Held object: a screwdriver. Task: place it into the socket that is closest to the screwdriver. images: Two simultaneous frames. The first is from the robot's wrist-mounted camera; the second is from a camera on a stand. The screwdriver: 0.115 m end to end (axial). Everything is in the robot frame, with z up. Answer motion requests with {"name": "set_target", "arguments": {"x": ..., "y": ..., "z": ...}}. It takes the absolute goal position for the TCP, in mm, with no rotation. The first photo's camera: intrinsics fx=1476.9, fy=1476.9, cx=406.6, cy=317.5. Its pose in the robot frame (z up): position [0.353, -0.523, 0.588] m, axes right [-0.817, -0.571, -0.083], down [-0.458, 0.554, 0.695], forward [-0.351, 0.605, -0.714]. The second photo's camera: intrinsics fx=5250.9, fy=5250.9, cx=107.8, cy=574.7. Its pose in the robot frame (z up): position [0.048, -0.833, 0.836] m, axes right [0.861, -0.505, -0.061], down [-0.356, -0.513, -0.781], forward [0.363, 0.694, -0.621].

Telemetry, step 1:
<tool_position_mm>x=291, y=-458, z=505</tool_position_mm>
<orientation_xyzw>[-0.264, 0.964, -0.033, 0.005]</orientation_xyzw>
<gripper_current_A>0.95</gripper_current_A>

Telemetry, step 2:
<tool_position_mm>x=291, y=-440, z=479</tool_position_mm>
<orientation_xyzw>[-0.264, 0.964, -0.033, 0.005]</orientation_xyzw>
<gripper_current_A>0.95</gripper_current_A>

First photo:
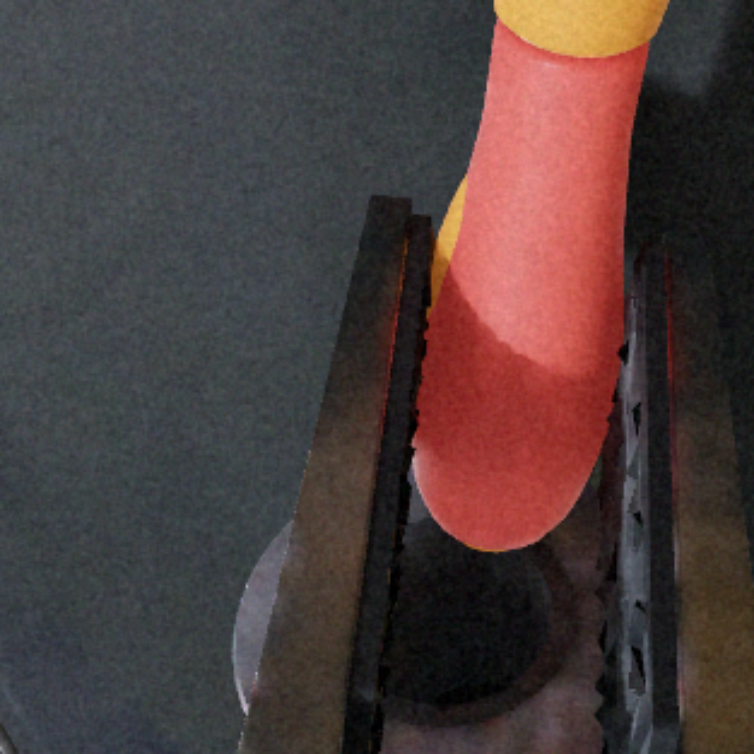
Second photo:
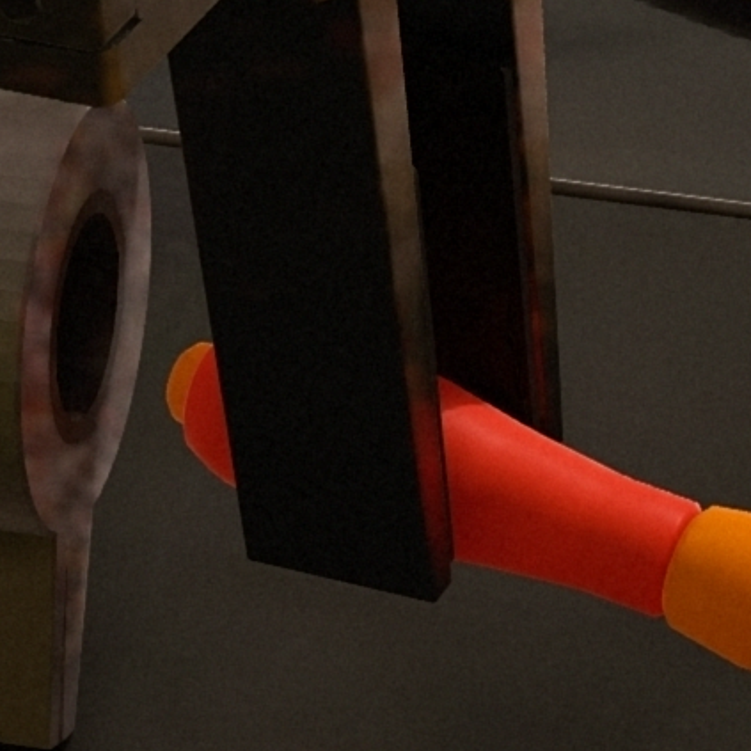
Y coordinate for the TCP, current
-440 mm
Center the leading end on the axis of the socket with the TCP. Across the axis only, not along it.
{"name": "set_target", "arguments": {"x": 295, "y": -436, "z": 482}}
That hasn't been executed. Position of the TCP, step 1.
x=291, y=-458, z=505
